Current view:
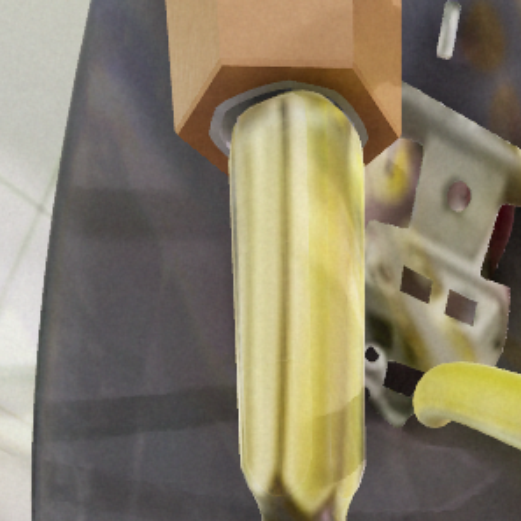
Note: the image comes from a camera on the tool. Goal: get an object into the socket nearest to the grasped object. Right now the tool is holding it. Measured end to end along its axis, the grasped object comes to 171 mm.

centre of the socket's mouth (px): x=289, y=136
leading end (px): x=295, y=115
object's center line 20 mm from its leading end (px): x=299, y=278
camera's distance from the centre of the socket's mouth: 11.7 cm
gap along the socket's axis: 0.2 mm
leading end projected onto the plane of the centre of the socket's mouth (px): x=295, y=113
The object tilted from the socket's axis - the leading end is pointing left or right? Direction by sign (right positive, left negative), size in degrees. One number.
1
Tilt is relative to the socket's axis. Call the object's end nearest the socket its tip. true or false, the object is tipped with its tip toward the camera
false
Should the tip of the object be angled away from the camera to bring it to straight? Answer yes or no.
no
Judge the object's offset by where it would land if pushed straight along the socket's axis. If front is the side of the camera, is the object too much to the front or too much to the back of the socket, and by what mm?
Too much to the front, 5.0 mm.
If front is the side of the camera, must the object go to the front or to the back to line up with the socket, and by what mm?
To the back, 5.0 mm.
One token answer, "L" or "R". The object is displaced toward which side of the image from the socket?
R
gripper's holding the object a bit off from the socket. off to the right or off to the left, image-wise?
to the right
